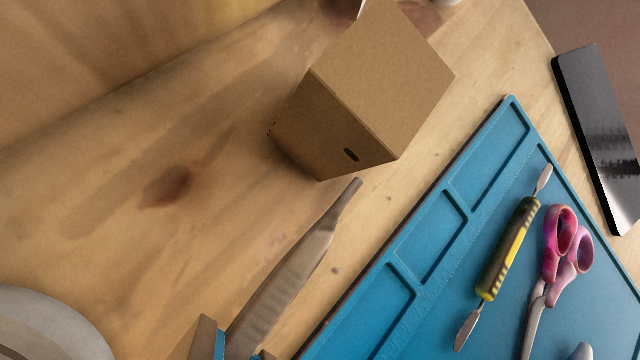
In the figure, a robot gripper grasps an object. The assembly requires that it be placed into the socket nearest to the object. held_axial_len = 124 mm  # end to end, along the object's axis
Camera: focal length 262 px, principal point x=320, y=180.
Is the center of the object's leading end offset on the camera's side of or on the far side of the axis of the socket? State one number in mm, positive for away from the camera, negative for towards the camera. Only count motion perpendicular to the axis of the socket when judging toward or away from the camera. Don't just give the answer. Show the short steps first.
Leading end at x=360, y=178, socket at x=351, y=154
Gap along the axis ≈ 3.7 mm
Pushed straight in, it lands at x=365, y=170
Its miss has a component of 4.0 px away from the camera
Scale that way ≈ 1.33 px/mm
Offset = 4.0 / 1.33 = 3.0 mm
So: +3.0
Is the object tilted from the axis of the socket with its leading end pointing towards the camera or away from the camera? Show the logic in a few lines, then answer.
If it were straight, the object would be seen about 66° from end-on
It's seen about 73° from end-on
Its tail end leans 73 - 66 = 7° away from the camera, so its leading end points towards the camera
So: towards
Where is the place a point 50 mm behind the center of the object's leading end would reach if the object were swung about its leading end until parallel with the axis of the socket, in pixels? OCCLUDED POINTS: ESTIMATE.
x=263, y=311
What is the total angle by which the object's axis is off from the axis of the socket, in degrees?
7°
